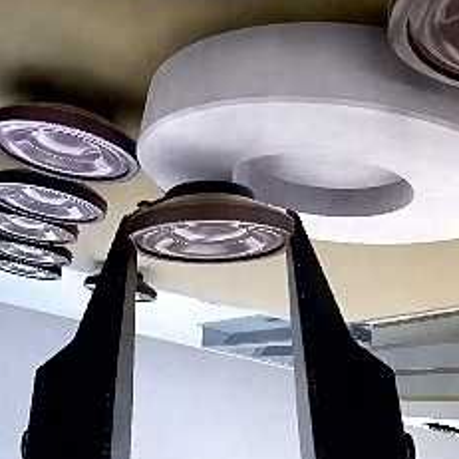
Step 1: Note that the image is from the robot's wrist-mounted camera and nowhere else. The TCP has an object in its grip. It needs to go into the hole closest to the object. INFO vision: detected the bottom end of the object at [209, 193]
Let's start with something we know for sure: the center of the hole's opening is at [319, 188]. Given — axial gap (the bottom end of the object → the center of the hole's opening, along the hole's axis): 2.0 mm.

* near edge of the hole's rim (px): [332, 154]
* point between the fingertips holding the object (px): [209, 216]
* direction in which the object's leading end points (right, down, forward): [0.01, -0.93, 0.36]
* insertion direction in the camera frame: [0.19, -0.92, 0.33]
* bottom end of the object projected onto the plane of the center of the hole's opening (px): [210, 184]
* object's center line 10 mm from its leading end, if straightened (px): [200, 242]

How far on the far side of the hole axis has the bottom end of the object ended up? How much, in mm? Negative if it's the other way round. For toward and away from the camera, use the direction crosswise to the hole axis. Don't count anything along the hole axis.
6.7

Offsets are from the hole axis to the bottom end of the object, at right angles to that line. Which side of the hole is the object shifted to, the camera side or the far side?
The far side, 6.7 mm.

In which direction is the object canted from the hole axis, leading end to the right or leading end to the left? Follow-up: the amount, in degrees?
left, 10°

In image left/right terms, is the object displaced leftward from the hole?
Yes

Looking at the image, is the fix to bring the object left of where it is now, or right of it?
The fix is to bring it right.
